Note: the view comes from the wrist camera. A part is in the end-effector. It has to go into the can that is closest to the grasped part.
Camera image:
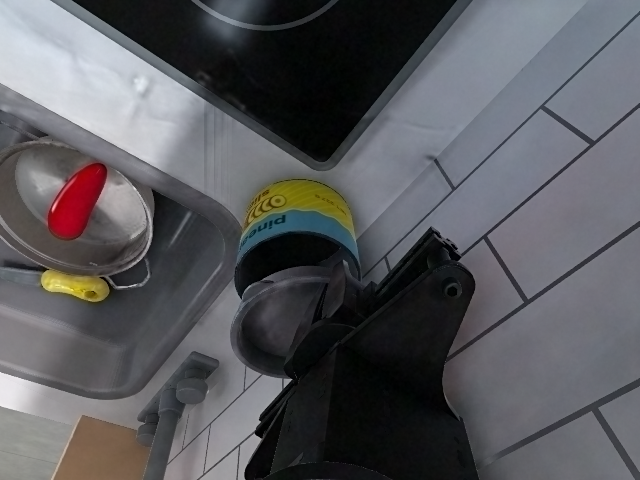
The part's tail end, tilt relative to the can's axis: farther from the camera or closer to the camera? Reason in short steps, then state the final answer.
Leading end at (300, 314)
10 mm back along its center line: (304, 330)
If it were straight, that would be at (300, 330)
The difference has a component of 0.5 px closer to the camera
At about 1.46 px/mm, that's 0.5 / 1.46 = 0.3 mm
Its tail end leans asin(0.3 / 10) = 2° that way, so its leading end points farther from the camera
Answer: closer
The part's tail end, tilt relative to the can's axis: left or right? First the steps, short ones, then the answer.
Leading end at (300, 314)
10 mm back along its center line: (304, 330)
If it were straight, that would be at (300, 330)
The difference has a component of 3.3 px right
At about 2.21 px/mm, that's 3.3 / 2.21 = 1.5 mm
Its tail end leans asin(1.5 / 10) = 9° that way, so its leading end points left
Answer: right
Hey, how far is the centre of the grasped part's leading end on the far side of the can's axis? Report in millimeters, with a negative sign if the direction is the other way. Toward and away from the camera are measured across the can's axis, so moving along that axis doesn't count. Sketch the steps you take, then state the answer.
Leading end at (300, 314), can at (298, 282)
Gap along the axis ≈ 18.8 mm
Pushed straight in, it lands at (300, 286)
Its miss has a component of 4.3 px farther from the camera
Scale that way ≈ 1.44 px/mm
Offset = 4.3 / 1.44 = 3.0 mm
Answer: 3.0
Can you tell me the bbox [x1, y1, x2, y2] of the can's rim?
[238, 234, 358, 322]
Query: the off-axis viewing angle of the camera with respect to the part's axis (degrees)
46
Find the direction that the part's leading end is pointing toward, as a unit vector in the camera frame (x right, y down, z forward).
[-0.19, -0.57, 0.80]
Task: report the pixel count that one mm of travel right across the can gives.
2.0
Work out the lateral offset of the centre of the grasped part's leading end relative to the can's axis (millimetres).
3.2
